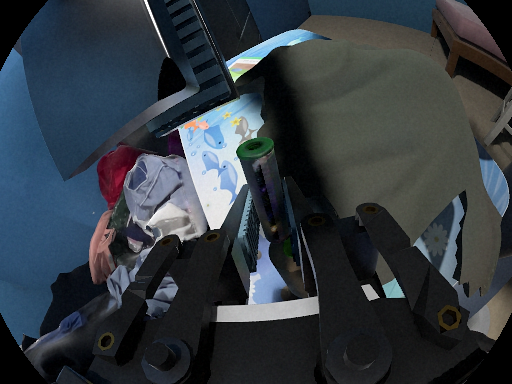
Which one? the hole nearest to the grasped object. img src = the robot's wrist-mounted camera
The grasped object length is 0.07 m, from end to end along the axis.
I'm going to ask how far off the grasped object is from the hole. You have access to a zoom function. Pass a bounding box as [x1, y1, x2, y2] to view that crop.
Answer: [200, 150, 340, 290]
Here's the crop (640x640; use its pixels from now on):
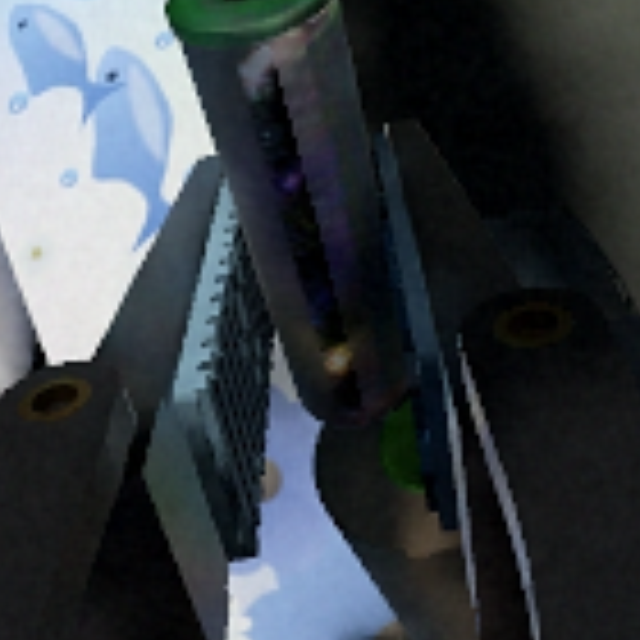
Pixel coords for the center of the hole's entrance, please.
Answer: (438, 434)
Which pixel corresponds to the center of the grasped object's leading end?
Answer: (354, 383)
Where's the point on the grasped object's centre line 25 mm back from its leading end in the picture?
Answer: (328, 273)
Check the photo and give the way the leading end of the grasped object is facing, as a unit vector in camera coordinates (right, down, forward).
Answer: [0.22, 0.75, 0.62]
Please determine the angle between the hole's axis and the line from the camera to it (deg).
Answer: 38
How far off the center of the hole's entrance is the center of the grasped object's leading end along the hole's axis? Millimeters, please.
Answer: 12 mm
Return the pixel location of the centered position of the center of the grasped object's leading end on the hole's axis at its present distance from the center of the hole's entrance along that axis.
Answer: (418, 389)
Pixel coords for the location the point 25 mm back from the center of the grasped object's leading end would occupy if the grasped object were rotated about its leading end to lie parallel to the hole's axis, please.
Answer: (298, 272)
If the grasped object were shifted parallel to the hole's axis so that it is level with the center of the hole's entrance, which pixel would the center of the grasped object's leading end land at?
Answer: (376, 428)
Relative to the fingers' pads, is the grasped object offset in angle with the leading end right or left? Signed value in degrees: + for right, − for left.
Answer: 0
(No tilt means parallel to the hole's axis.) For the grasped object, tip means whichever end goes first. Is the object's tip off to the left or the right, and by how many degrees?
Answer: The left, 9°
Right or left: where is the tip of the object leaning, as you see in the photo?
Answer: left
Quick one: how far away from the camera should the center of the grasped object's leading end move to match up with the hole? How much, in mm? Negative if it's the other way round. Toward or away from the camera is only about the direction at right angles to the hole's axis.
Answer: -7
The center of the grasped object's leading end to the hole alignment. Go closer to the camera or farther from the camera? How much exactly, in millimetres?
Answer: 7 mm closer
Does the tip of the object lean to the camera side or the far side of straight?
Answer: It leans to the far side, by 6°.
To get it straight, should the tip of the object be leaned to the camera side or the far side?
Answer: Lean it 6° to the camera side.
